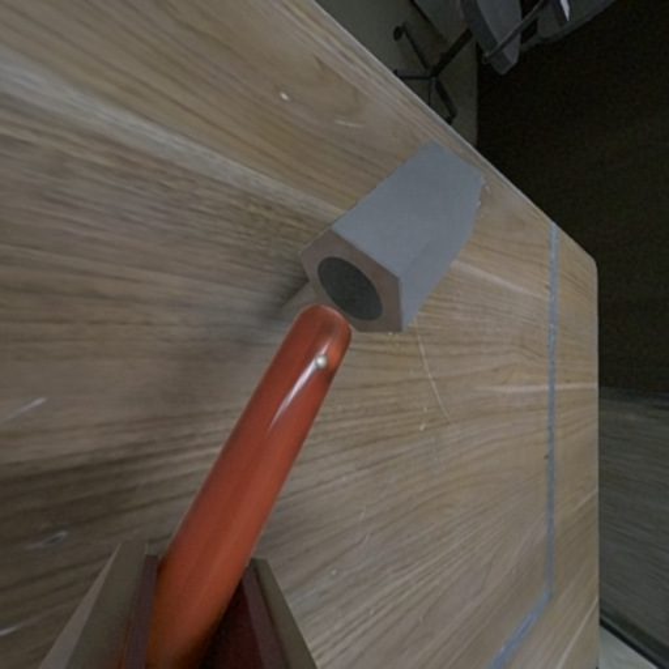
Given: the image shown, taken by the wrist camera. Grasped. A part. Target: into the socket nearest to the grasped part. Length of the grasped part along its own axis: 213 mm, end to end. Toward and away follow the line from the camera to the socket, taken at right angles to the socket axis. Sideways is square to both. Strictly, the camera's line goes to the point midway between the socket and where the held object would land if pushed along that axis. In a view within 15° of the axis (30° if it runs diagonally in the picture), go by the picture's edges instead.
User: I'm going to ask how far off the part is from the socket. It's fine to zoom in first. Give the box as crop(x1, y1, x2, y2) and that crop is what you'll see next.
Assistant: crop(130, 180, 450, 500)
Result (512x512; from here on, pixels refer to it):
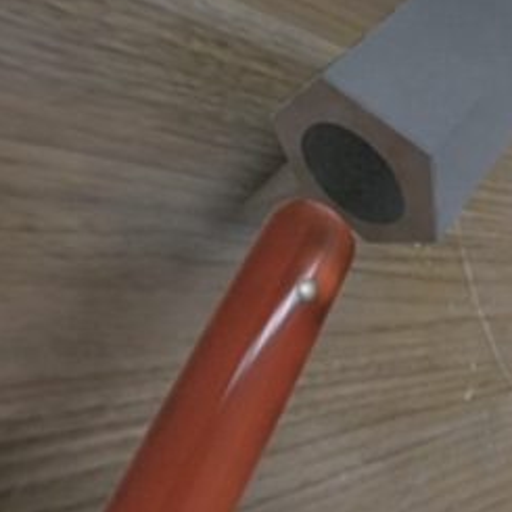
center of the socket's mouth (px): (350, 178)
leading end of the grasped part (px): (324, 211)
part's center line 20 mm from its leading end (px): (266, 326)
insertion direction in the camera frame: [0.60, -0.71, 0.37]
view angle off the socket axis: 57.9°
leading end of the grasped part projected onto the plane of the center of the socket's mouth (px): (347, 186)

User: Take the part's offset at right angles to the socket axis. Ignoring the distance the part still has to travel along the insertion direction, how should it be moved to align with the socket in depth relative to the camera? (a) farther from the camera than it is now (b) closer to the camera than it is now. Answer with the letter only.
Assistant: b

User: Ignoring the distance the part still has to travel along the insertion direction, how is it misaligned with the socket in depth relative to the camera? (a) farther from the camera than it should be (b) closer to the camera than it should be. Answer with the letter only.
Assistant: a
